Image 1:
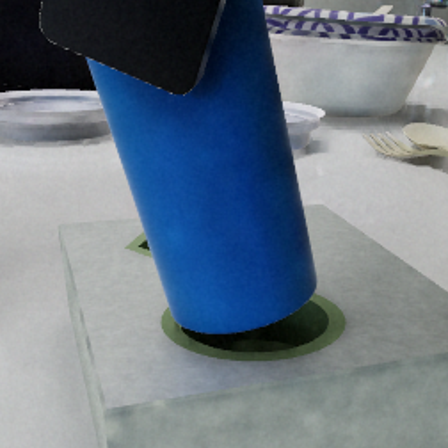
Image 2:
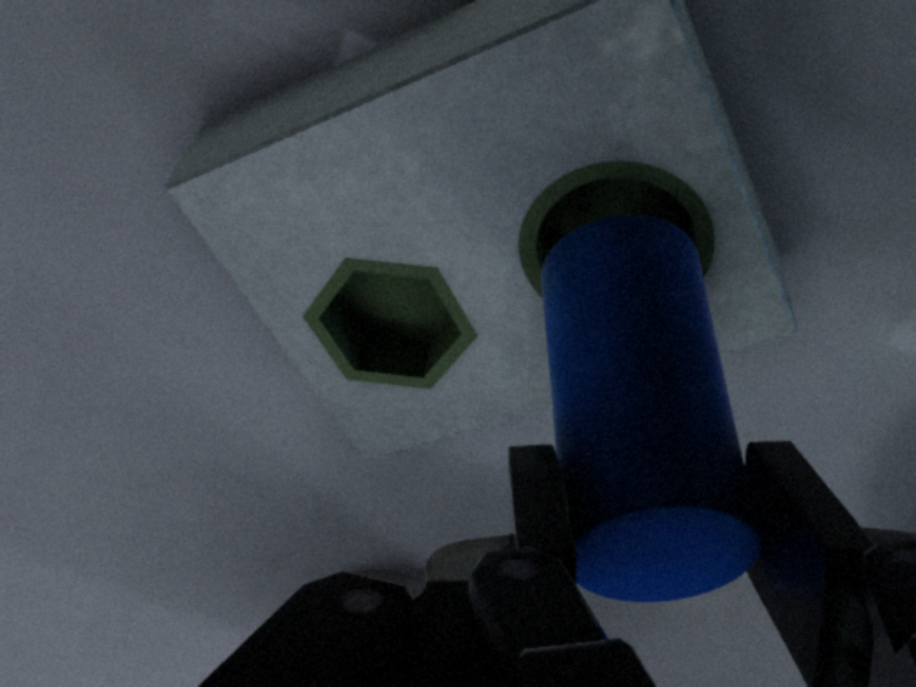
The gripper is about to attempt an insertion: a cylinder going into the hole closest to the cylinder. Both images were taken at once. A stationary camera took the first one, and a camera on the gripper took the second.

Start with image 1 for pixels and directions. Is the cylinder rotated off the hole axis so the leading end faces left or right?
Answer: Right
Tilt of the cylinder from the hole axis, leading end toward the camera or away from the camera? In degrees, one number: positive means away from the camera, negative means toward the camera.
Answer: 5
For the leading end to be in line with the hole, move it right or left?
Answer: Right
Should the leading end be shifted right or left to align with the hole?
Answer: Right
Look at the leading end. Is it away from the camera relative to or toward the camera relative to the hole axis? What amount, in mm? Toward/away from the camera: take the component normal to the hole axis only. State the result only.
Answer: Toward, 0.5 mm
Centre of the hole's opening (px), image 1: (254, 317)
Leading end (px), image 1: (244, 294)
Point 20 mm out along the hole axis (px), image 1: (253, 221)
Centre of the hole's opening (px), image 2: (615, 247)
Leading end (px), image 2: (619, 271)
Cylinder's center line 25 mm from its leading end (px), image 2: (635, 374)
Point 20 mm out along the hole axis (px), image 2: (616, 309)
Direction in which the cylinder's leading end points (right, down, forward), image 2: [-0.01, -0.76, 0.65]
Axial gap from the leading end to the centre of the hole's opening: 5.3 mm
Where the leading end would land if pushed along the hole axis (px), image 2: (618, 255)
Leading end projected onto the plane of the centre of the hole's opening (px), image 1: (244, 319)
